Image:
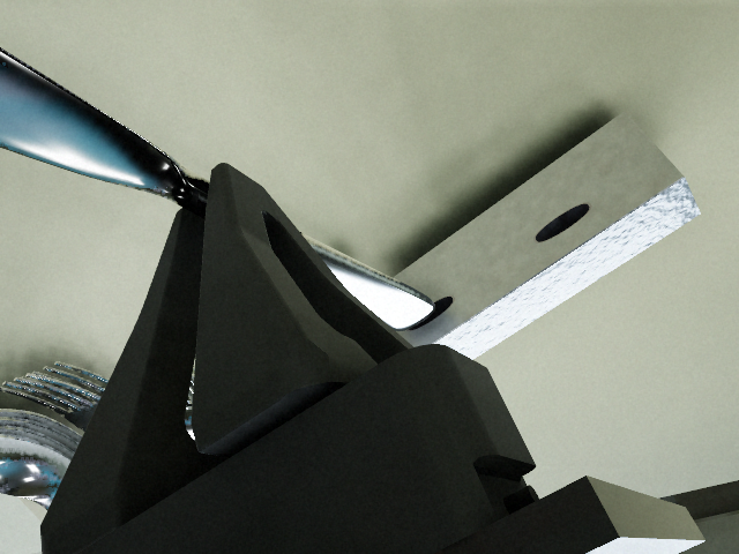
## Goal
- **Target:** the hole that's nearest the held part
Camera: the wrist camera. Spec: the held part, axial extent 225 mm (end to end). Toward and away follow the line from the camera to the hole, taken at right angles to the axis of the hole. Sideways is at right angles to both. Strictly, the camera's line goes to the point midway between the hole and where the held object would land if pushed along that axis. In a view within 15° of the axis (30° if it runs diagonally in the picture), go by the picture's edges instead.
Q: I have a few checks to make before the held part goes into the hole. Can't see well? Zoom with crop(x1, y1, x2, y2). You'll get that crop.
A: crop(300, 200, 480, 380)
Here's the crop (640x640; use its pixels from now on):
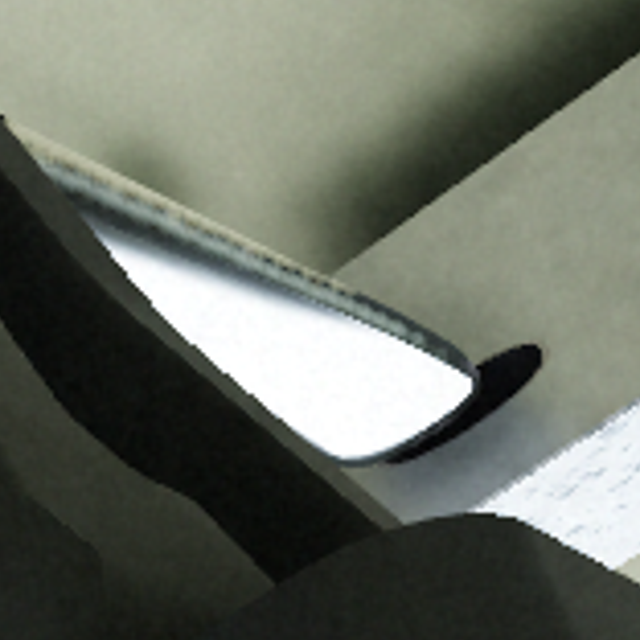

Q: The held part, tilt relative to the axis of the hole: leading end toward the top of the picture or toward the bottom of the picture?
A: up

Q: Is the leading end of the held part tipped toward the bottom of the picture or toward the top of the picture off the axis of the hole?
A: up

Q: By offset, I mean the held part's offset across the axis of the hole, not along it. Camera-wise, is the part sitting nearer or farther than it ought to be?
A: farther

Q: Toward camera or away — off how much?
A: 1.5 mm away from the camera.

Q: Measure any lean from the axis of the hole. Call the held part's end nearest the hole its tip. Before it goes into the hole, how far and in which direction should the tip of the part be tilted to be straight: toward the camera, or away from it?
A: 5° toward the camera

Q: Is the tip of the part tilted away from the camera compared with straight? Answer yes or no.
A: yes
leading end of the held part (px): (428, 429)
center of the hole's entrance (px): (460, 404)
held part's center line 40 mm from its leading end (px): (213, 309)
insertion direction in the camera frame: [0.56, 0.37, 0.74]

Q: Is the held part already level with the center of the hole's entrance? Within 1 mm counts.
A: yes
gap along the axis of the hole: 0.1 mm
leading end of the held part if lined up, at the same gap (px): (459, 404)
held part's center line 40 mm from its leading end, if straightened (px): (192, 279)
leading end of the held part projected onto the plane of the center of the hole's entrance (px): (428, 429)
